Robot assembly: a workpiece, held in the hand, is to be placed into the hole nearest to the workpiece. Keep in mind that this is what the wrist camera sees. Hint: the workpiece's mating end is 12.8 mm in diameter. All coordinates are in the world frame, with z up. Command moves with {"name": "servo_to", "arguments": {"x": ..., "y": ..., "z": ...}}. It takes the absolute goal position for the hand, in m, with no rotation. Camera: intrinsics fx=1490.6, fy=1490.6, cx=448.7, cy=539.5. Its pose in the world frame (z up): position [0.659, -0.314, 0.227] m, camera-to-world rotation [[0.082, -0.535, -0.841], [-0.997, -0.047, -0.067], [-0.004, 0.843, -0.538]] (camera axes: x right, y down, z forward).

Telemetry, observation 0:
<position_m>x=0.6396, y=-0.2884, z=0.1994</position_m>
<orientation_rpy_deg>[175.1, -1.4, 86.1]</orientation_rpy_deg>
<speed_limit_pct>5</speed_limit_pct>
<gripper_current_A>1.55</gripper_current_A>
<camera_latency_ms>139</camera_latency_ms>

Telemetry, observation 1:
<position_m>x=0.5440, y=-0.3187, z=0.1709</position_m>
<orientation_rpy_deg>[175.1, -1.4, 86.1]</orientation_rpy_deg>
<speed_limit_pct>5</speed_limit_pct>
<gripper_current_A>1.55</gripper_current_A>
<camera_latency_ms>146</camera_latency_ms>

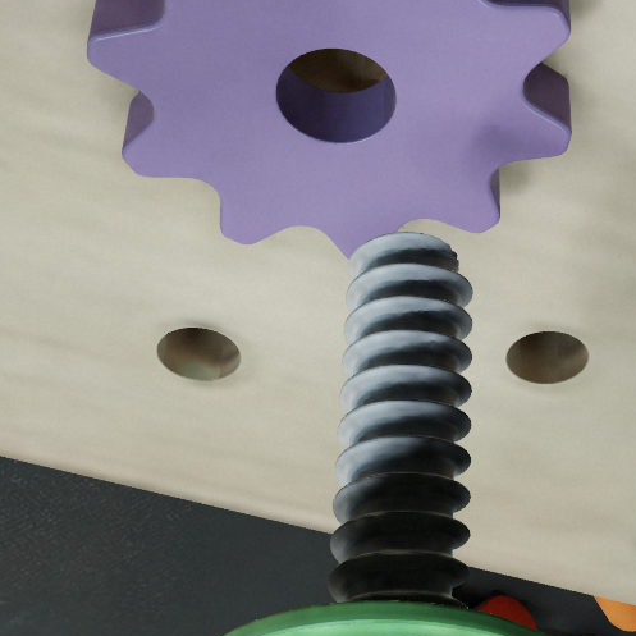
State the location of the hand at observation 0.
x=0.6396, y=-0.2884, z=0.1994
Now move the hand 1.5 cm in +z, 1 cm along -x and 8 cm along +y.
{"name": "servo_to", "arguments": {"x": 0.5340, "y": -0.2387, "z": 0.1859}}
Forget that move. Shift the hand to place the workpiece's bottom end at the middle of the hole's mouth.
{"name": "servo_to", "arguments": {"x": 0.5437, "y": -0.3108, "z": 0.1466}}
